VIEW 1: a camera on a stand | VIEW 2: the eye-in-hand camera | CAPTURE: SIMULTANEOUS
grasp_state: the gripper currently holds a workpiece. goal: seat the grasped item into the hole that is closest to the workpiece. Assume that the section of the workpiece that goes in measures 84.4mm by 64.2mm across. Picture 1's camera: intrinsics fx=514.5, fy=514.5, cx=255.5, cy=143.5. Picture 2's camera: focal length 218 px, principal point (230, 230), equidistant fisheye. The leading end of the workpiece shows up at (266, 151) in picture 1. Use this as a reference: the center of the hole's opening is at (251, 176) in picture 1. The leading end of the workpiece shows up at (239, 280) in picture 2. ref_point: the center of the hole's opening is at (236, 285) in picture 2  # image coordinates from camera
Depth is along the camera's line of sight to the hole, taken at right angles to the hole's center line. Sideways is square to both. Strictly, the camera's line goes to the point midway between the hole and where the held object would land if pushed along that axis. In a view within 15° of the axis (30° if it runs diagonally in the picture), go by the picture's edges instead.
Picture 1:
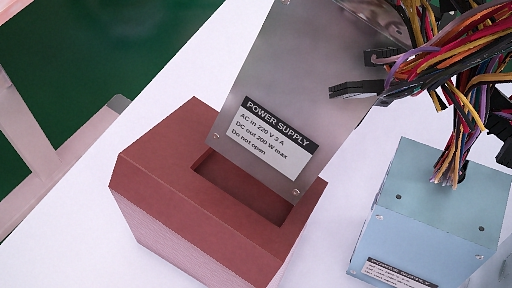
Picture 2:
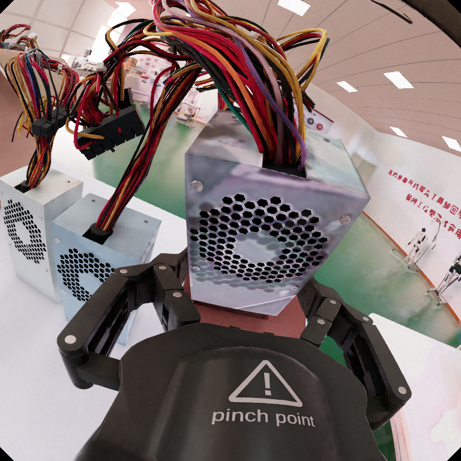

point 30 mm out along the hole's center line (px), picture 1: (265, 151)
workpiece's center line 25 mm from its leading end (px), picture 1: (279, 131)
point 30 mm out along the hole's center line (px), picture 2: (241, 275)
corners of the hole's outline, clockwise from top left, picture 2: (206, 252), (274, 268), (268, 320), (191, 303)
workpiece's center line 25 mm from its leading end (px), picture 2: (243, 267)
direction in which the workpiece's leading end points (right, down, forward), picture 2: [-0.12, 0.64, 0.76]
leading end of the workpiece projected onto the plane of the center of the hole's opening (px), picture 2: (234, 288)
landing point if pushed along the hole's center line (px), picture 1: (253, 174)

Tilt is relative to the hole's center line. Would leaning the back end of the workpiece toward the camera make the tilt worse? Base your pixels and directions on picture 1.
Yes

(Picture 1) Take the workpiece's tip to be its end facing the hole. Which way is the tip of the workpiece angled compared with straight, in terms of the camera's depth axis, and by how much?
Away from the camera, 5°

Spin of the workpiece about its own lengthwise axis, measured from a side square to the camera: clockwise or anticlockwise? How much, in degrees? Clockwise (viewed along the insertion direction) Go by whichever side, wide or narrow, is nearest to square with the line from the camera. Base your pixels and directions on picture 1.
4 deg clockwise

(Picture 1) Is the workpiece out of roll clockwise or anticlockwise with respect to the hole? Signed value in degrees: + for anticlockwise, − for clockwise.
0

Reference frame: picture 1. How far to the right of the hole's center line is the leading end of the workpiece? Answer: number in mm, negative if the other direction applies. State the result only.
1.0

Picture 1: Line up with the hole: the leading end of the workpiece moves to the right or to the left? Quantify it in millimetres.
1.0 mm left

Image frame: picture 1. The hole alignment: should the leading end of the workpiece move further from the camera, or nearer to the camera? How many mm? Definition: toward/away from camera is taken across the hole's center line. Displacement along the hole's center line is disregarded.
4.3 mm nearer

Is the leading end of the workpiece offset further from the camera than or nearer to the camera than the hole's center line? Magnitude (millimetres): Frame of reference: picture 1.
4.3 mm further

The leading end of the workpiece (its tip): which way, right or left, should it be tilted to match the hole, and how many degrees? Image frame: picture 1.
Right, 2°

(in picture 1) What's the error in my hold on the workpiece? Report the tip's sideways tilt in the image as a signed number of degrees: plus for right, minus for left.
-2°

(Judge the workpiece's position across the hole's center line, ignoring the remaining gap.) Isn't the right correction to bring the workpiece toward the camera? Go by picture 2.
No

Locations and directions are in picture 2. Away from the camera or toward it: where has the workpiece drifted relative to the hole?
Toward it
